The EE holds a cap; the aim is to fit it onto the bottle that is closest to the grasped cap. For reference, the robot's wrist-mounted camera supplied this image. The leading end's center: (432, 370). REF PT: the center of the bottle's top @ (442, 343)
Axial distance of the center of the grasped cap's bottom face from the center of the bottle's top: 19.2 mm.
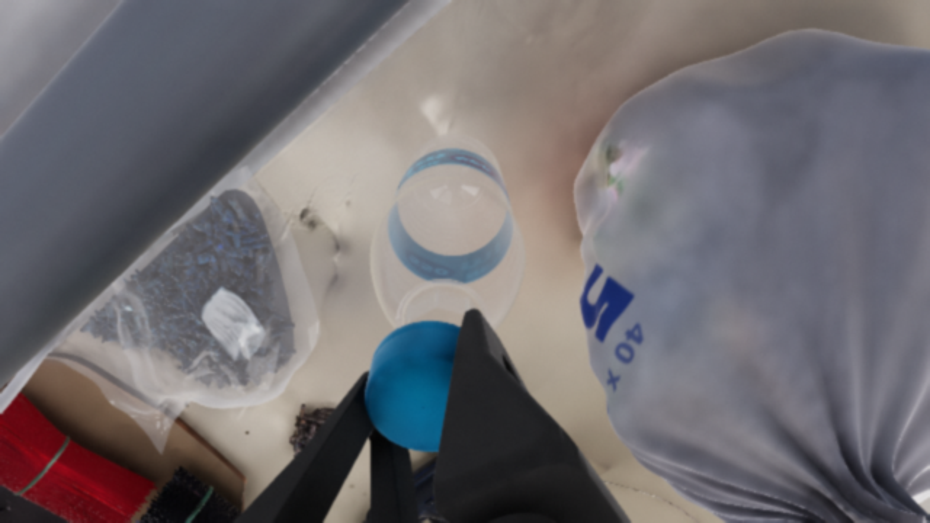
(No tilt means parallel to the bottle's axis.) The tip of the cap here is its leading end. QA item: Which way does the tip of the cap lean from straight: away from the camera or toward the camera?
The tip leans 6° toward the camera.
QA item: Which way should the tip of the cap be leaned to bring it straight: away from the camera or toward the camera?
The tip should be leaned 6° away from the camera.
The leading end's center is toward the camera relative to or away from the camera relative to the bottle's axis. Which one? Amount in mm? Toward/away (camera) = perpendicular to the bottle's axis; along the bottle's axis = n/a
2.3 mm toward
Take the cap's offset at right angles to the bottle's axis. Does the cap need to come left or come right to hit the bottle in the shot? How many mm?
Right, 2.1 mm
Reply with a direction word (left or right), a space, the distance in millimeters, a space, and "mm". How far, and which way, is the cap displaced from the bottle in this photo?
left 2.1 mm
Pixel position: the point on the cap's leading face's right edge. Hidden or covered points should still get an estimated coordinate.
(492, 375)
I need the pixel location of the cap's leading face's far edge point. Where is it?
(428, 416)
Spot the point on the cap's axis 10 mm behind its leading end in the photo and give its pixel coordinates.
(429, 395)
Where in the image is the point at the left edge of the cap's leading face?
(371, 365)
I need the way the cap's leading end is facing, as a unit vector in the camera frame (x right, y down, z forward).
[0.01, -0.46, 0.89]
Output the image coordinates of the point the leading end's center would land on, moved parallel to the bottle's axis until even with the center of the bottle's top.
(435, 336)
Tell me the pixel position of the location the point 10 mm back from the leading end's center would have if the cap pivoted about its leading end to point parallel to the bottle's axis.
(430, 392)
